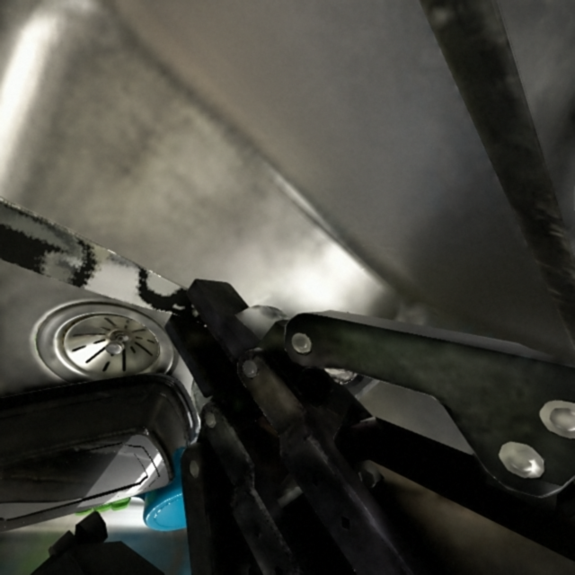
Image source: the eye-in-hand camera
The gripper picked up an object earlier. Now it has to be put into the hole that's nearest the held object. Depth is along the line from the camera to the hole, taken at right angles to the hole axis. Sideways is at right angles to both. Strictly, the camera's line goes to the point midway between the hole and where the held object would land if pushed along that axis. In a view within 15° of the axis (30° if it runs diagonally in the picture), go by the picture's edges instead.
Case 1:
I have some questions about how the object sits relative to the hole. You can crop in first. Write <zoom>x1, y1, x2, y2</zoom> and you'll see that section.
<zoom>320, 330, 420, 430</zoom>
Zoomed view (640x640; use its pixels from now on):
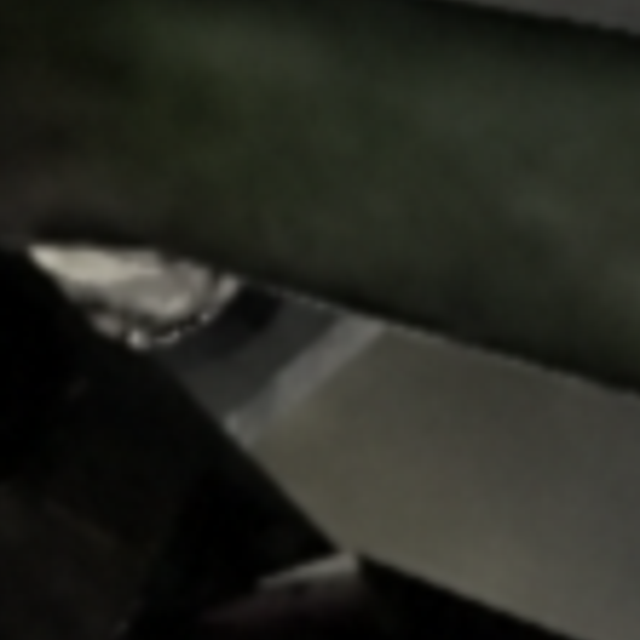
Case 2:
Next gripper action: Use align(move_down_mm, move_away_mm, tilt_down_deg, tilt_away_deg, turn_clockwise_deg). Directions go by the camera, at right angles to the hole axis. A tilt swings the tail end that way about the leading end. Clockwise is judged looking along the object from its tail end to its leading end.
align(0.5, 2.9, 21, -10, 0)
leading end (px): [201, 286]
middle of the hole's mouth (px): [214, 288]
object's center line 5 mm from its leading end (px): [174, 275]
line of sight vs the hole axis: 19°
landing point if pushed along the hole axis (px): [235, 277]
